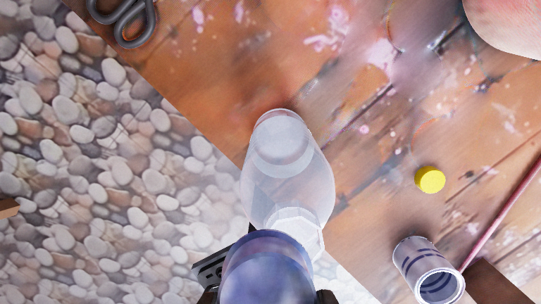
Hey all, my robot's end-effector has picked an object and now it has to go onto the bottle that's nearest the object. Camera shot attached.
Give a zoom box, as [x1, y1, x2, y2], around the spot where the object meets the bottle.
[200, 124, 380, 304]
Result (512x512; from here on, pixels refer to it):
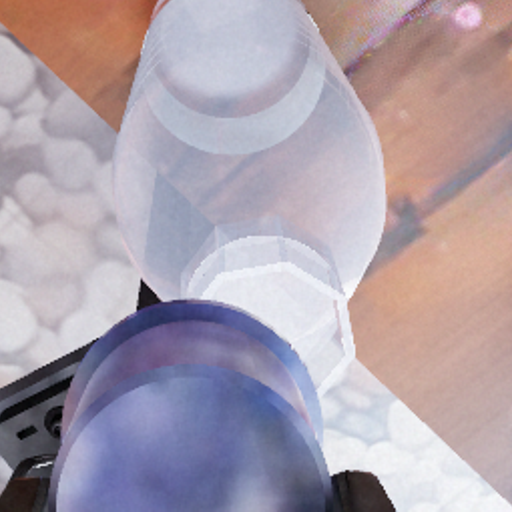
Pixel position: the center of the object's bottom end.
(192, 426)
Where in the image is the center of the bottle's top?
(268, 340)
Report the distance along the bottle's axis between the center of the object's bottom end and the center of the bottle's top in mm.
22 mm
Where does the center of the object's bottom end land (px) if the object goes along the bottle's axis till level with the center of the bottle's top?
(194, 330)
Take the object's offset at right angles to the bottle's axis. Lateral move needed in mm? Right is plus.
11 mm
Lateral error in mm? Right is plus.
-11 mm
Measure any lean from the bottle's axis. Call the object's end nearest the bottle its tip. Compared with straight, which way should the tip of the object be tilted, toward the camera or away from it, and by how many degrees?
Toward the camera, 15°
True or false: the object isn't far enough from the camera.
True
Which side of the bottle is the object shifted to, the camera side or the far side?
The camera side, 2 mm.
